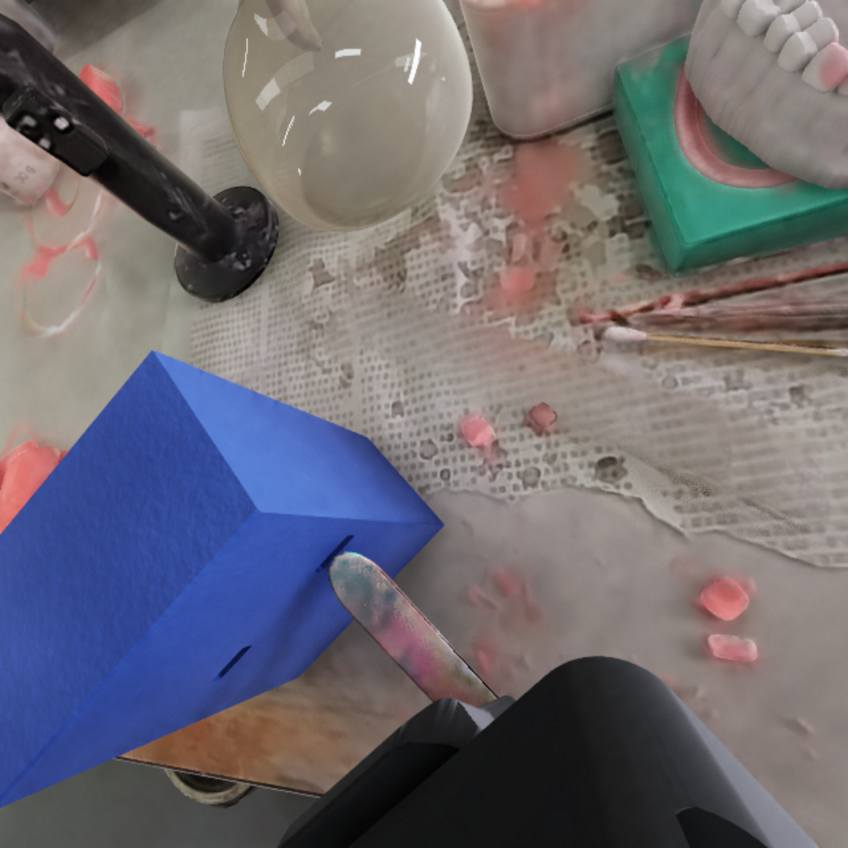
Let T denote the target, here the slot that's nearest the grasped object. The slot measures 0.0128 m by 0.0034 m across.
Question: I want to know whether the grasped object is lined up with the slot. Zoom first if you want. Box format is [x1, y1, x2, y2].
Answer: [270, 490, 550, 770]
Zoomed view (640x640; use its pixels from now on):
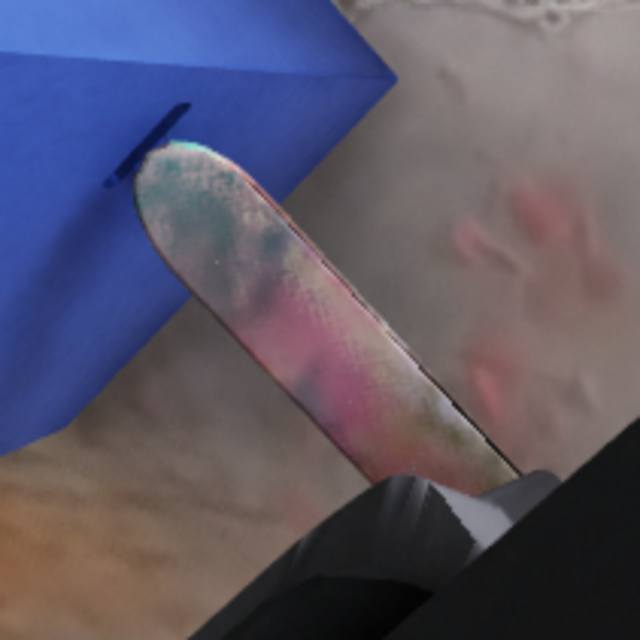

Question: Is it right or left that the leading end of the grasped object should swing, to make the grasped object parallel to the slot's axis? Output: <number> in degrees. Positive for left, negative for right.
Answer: -7

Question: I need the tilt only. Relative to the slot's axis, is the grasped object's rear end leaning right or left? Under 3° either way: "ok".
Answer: right

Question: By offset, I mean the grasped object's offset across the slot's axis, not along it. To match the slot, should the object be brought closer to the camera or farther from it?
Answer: Farther

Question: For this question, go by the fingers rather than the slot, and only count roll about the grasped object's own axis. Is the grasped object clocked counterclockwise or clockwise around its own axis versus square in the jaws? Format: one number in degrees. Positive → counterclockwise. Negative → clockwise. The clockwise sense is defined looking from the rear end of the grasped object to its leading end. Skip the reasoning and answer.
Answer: -11

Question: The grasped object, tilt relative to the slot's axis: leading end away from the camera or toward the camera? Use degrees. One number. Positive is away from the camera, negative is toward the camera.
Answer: -21

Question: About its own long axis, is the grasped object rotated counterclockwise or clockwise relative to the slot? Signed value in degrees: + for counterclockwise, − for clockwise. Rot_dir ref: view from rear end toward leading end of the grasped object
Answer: -12
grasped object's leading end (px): (146, 153)
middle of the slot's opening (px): (145, 146)
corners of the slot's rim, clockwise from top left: (177, 102), (194, 103), (115, 187), (96, 189)
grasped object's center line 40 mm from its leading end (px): (419, 448)
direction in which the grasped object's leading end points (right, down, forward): [-0.69, -0.72, 0.06]
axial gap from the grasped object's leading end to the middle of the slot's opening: 1.6 mm
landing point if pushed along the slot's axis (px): (137, 141)
